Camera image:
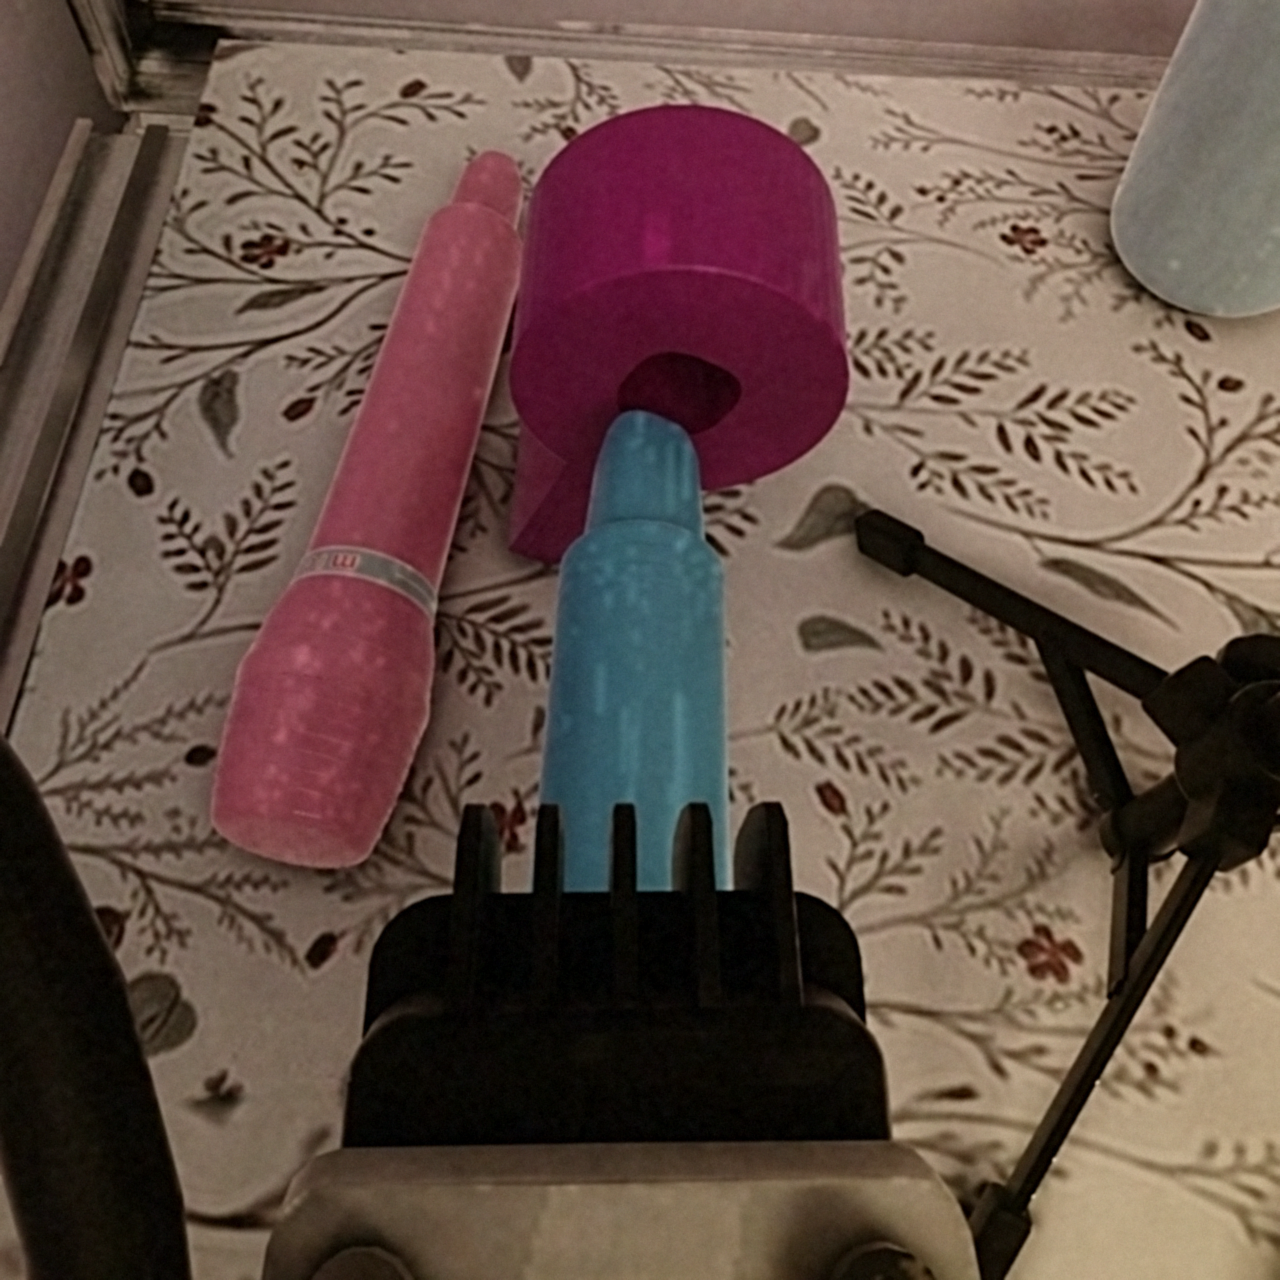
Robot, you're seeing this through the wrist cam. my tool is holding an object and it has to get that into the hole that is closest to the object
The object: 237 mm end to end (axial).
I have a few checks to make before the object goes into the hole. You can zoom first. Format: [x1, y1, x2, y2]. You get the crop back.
[410, 210, 970, 770]
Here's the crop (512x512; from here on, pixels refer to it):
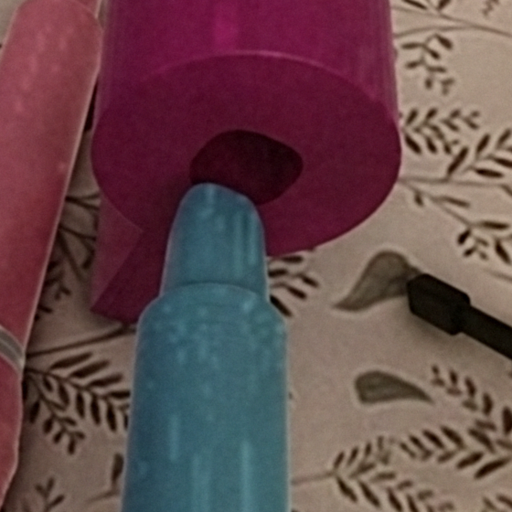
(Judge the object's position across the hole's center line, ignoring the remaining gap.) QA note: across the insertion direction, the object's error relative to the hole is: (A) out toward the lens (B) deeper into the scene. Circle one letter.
A
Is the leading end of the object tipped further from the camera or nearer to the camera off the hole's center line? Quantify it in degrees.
5 degrees further
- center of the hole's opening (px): (245, 169)
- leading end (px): (217, 205)
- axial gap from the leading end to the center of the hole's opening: 15.2 mm
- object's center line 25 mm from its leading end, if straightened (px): (214, 295)
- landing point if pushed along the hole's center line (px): (218, 155)
